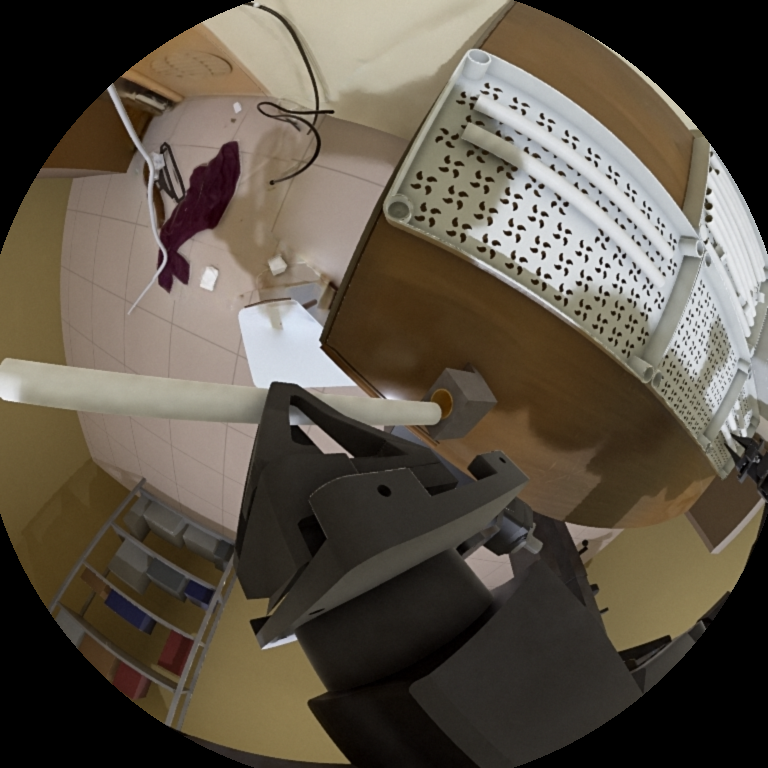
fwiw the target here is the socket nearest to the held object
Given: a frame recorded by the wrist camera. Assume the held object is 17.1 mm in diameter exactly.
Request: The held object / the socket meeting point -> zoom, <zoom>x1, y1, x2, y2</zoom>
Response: <zoom>370, 360, 480, 470</zoom>
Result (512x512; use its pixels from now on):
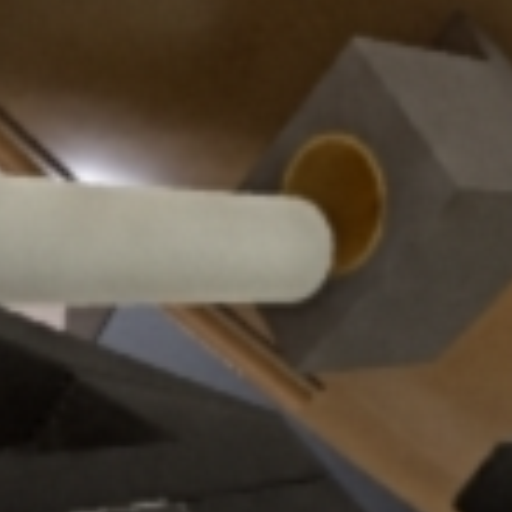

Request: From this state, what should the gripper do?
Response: Swing the held object's back end 7° to the far side, pivoting on its leading end. Move the held object 8 mm toward the top of the picture and 4 mm to the near side. Then guide it straight in.

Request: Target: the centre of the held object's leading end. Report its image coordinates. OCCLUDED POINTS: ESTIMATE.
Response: (290, 249)

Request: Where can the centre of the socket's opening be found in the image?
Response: (330, 204)

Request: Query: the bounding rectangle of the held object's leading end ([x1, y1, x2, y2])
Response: [250, 197, 332, 300]

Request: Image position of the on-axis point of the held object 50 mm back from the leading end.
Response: (73, 242)

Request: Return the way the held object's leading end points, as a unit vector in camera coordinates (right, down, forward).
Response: [0.73, 0.09, 0.68]

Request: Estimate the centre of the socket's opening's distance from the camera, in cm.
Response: 21.8 cm

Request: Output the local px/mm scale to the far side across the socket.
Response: 4.4

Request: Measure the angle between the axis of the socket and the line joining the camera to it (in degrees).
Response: 42°

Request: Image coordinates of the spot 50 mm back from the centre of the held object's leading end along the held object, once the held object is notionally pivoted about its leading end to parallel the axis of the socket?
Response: (43, 243)

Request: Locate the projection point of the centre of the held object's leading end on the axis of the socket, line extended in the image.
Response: (310, 203)

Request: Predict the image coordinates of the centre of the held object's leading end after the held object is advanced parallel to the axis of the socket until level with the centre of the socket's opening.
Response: (310, 249)
